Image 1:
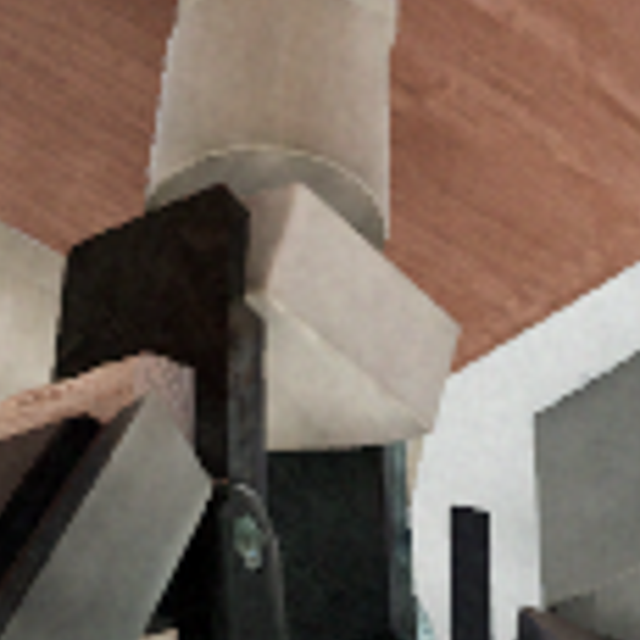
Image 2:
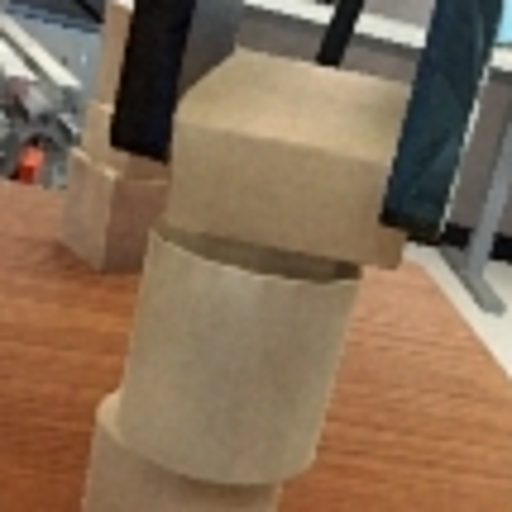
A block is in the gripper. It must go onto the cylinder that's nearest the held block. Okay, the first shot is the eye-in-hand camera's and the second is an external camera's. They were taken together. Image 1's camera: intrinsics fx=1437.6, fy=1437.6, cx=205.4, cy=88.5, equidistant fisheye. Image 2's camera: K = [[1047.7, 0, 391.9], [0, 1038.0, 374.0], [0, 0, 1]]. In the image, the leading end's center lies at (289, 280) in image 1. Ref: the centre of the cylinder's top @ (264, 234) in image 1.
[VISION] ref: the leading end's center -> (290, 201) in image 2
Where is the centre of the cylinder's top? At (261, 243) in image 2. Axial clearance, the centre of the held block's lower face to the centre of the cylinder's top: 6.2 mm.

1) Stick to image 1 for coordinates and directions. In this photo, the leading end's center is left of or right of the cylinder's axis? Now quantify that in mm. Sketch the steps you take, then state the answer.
Leading end at (289, 280), cylinder at (264, 234)
Gap along the axis ≈ 6.2 mm
Pushed straight on, it lands at (291, 239)
Its miss has a component of 27.7 px right
Scale that way ≈ 8.5 px/mm
Offset = 27.7 / 8.5 = 3.3 mm
So: 3.3 mm right

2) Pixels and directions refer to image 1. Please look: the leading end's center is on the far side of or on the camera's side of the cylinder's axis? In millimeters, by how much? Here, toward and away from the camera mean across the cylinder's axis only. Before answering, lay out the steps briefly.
Image 1: leading end at (289, 280), cylinder at (264, 234)
Image 2: leading end at (290, 201), cylinder at (261, 243)
Let g be the gap along the axis, d the offset away from image 1's camera, and s the offset to the right in image 1
s ≈ 3.3 mm
In image 1 it looks 5.1 mm out along the axis: 0.76 g + 0.64 d - 0.01 s = 5.1
In image 2 it looks 6.5 mm out along the axis: 0.97 g - 0.18 d + 0.18 s = 6.5
Solving: g = 6.2 mm, d = 0.6 mm
So: 0.6 mm to the far side

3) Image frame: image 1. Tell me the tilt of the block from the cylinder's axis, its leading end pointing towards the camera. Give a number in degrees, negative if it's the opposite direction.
7

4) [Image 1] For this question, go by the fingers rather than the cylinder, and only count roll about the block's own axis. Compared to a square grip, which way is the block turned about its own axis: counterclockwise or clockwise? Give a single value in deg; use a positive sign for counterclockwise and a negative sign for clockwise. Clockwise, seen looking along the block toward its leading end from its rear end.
10

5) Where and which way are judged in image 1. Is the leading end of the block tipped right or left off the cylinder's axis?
right
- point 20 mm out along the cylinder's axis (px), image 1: (253, 374)
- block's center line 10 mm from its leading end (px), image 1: (266, 354)
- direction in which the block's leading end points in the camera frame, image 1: [0.29, -0.75, 0.60]
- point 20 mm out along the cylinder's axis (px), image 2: (293, 96)
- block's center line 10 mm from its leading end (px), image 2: (302, 132)
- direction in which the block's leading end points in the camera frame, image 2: [-0.21, 0.80, 0.56]
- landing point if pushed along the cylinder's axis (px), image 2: (281, 244)
